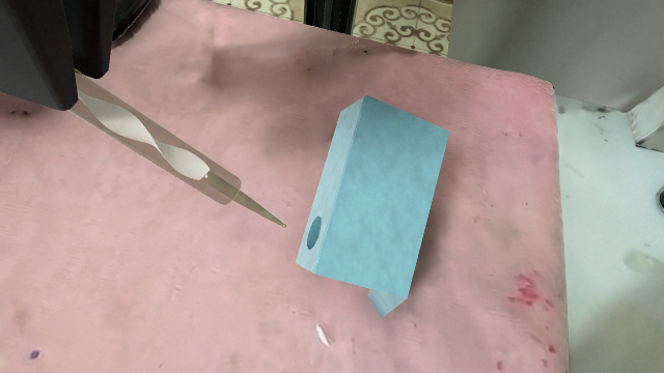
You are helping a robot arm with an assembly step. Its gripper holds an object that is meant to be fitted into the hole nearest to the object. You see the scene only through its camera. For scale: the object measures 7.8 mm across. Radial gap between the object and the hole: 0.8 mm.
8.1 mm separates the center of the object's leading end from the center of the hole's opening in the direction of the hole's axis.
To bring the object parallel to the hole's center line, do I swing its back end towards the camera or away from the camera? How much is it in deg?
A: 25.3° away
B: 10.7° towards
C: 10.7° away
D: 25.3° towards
C
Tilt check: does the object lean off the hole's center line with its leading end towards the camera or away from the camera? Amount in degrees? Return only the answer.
10.7° away
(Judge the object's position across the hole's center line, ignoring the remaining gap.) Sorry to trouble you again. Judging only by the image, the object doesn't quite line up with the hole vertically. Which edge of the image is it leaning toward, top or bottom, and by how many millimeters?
Bottom, 0.7 mm
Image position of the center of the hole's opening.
(314, 232)
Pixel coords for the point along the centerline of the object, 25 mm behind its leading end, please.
(204, 174)
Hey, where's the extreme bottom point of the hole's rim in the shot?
(308, 249)
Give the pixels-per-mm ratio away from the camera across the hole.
1.1
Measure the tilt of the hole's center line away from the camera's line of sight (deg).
72.4
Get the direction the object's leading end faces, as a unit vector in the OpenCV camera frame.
[0.72, 0.54, 0.43]
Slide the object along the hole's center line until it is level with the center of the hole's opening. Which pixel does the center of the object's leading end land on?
(313, 235)
